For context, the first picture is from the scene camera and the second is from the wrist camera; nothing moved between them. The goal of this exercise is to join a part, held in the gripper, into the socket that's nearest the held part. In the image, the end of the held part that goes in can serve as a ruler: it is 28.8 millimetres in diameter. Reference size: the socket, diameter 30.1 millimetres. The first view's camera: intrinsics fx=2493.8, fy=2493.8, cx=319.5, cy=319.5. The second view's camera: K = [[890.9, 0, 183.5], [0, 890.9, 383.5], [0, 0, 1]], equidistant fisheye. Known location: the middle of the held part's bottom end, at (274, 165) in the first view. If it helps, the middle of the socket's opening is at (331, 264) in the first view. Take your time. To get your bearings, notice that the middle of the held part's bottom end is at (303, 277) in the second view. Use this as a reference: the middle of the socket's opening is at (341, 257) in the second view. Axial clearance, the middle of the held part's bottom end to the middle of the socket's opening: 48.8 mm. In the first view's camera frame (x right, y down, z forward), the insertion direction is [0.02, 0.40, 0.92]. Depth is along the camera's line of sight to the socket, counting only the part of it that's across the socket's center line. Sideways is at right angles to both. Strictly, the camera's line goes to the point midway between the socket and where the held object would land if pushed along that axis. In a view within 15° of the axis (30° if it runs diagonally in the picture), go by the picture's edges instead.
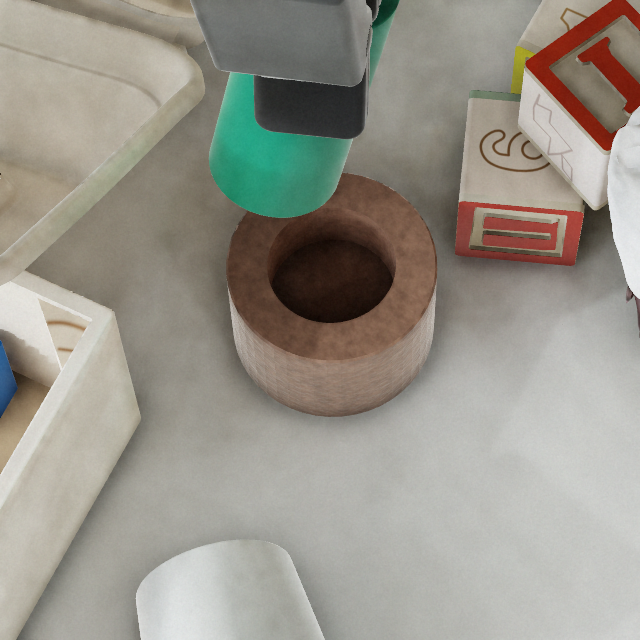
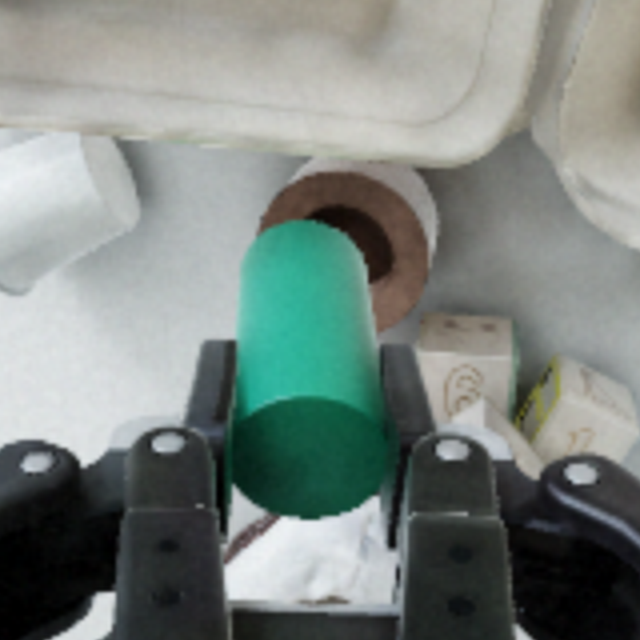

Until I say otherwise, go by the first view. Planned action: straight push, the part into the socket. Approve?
No. Swing the part's back end 12 degrees left and 10 degrees toward the camera, pivoting on its leading end. Move the part 11.6 mm right and 1.5 mm toward the camera. Then push it straight in.
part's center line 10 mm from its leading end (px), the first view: (282, 137)
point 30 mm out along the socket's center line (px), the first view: (329, 207)
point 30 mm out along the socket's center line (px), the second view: (321, 296)
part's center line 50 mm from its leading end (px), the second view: (306, 421)
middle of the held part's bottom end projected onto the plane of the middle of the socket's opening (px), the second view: (339, 216)
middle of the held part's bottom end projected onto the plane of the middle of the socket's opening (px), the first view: (281, 261)
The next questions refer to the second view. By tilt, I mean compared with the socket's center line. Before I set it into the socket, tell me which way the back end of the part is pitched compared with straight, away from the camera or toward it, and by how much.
Away from the camera by 4°
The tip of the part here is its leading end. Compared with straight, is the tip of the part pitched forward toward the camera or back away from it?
The tip is pitched forward toward the camera.
